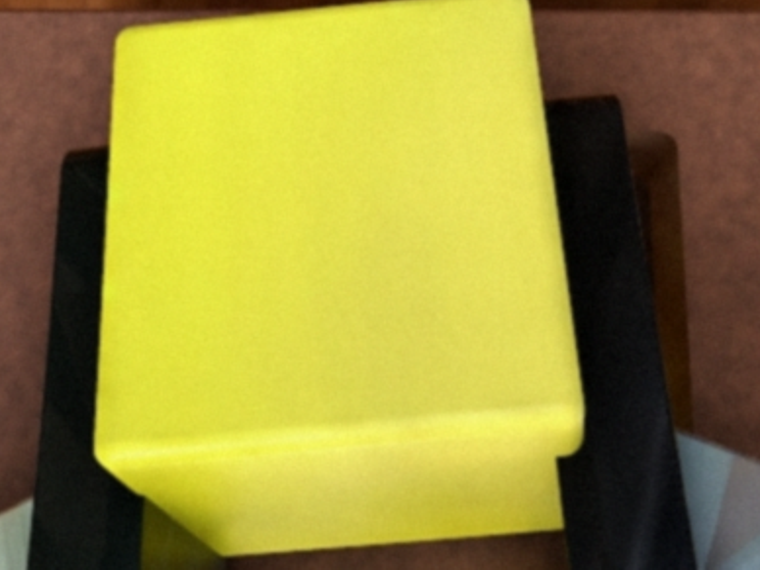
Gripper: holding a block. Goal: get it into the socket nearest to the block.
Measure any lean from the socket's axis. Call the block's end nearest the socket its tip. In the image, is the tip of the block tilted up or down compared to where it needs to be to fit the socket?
down
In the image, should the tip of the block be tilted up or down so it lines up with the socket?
up
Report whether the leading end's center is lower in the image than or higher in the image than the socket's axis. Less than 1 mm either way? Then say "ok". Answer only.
lower
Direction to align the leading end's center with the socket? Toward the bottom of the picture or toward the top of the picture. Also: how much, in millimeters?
3 mm up
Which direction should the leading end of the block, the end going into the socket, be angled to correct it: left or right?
left
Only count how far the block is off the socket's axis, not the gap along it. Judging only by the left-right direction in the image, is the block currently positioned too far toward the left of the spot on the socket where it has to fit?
Yes
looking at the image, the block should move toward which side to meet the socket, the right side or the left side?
the right side
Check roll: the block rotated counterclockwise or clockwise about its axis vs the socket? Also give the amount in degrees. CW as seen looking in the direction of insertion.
5 deg counterclockwise
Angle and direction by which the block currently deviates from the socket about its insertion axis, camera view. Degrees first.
5° counterclockwise
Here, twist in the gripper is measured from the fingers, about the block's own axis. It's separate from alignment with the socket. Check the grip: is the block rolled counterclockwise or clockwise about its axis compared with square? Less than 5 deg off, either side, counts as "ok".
ok
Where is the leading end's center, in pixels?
[380, 350]
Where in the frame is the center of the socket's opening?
[498, 316]
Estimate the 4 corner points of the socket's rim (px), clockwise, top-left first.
[321, 128], [676, 131], [699, 527], [306, 516]
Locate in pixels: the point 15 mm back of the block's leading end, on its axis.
[359, 283]
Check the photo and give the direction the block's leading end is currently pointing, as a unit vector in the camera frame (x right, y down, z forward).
[0.11, 0.54, 0.83]
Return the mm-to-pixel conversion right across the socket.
11.8
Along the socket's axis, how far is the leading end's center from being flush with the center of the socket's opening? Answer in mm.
Unclear when looking along the axis: probably 0 to 8 mm. A side view would help.
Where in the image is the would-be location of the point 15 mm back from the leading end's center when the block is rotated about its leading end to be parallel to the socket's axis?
[369, 329]
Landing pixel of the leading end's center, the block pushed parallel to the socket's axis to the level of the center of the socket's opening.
[384, 355]
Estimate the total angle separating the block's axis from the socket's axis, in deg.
13
